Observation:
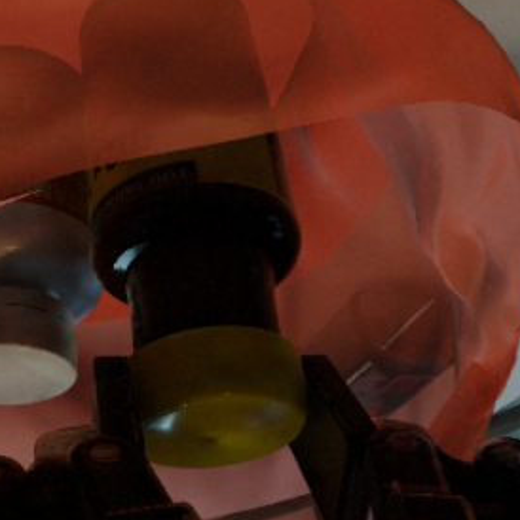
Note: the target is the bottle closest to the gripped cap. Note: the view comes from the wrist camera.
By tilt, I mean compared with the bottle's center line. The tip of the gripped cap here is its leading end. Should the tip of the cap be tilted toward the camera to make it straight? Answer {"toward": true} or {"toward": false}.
{"toward": true}
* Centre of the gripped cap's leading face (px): (208, 374)
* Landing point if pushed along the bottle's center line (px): (207, 357)
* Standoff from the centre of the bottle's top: 4.0 mm
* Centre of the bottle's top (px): (208, 357)
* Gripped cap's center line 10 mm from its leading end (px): (214, 416)
